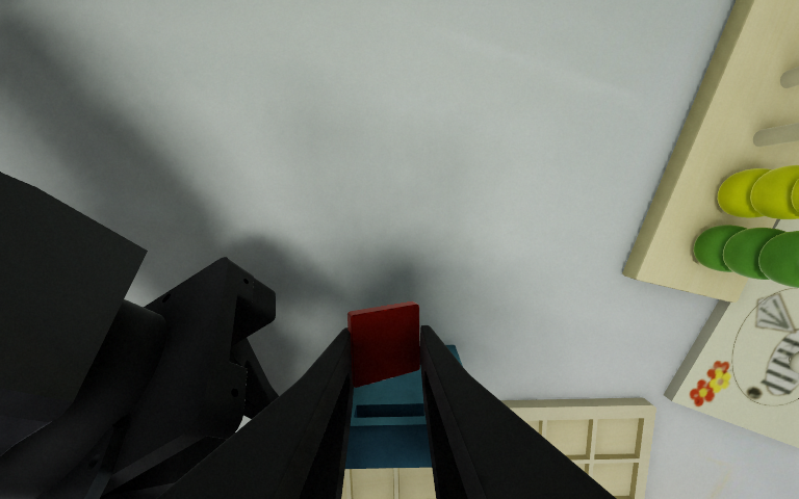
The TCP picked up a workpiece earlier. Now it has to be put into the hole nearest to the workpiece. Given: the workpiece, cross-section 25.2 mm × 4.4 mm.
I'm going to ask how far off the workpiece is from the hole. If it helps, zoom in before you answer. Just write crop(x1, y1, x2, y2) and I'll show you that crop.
crop(260, 219, 540, 499)
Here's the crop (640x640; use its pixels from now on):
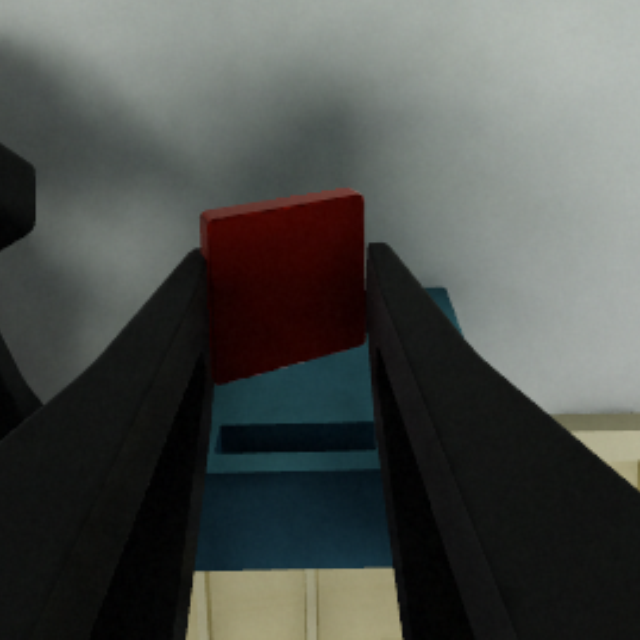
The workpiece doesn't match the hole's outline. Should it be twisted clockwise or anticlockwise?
clockwise
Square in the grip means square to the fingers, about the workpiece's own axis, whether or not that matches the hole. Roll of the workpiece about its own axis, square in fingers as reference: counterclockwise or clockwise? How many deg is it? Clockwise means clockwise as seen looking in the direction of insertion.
24° counterclockwise
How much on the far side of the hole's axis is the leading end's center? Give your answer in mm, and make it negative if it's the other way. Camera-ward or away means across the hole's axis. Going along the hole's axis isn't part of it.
-11
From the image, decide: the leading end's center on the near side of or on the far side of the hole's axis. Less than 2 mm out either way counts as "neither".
near side
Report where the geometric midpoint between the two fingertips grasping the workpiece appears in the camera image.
(291, 275)
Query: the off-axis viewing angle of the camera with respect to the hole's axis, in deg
52
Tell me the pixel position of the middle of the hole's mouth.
(296, 437)
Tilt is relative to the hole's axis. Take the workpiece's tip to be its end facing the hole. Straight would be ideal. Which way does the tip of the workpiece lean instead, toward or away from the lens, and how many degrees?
Toward the lens, 2°
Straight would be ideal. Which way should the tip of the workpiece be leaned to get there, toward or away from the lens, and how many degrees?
Away from the lens, 2°
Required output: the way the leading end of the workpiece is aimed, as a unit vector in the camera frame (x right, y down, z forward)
[0.02, 0.99, 0.13]
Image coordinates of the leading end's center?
(289, 359)
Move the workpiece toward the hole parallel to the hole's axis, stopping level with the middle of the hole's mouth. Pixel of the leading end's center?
(294, 486)
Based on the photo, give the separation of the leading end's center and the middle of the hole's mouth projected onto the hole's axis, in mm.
22
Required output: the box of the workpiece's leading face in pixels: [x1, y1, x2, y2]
[206, 333, 367, 388]
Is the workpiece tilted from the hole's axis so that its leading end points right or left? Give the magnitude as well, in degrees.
1° left
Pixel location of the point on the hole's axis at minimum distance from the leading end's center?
(291, 321)
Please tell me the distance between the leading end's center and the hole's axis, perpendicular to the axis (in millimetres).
11
